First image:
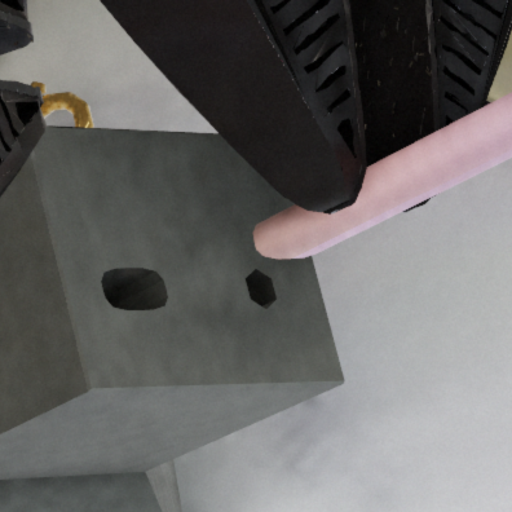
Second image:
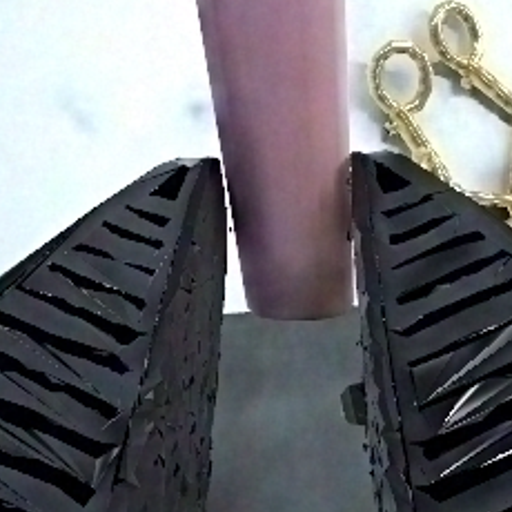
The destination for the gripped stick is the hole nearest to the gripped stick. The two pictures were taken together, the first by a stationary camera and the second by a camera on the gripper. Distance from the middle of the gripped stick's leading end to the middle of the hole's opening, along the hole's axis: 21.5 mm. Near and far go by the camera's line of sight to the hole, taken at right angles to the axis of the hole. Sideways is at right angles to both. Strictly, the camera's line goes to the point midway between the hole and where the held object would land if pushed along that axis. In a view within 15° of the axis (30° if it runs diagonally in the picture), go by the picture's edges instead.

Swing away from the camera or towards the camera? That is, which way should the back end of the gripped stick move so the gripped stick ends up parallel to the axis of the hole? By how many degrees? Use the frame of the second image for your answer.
Towards, 1 degree
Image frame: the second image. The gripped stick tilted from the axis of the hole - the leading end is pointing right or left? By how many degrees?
Left, 5 degrees
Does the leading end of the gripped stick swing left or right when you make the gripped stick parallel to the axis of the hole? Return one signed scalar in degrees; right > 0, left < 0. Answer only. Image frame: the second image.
5
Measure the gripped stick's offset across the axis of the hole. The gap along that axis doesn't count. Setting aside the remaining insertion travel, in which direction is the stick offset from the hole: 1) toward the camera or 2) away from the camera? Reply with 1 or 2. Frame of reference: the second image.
2
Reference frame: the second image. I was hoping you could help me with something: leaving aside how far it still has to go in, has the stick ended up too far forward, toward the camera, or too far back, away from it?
back
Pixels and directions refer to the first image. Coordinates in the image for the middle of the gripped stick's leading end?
(278, 243)
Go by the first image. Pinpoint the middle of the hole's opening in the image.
(134, 289)
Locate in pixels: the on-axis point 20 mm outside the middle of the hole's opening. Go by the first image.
(229, 240)
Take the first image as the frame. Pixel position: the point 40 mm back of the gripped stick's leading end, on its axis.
(474, 144)
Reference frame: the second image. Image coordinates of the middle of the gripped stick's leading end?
(300, 306)
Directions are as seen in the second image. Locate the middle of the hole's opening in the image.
(389, 401)
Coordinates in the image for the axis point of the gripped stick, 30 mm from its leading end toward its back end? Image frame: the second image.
(282, 113)
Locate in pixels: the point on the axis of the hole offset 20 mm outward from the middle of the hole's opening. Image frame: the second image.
(375, 316)
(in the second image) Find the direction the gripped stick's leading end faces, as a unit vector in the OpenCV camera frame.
[0.08, 0.69, 0.72]
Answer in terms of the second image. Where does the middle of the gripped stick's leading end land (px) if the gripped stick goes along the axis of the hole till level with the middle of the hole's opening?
(325, 398)
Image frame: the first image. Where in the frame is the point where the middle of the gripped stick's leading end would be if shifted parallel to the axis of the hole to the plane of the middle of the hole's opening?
(176, 294)
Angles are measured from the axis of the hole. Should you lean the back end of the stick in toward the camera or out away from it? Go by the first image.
away
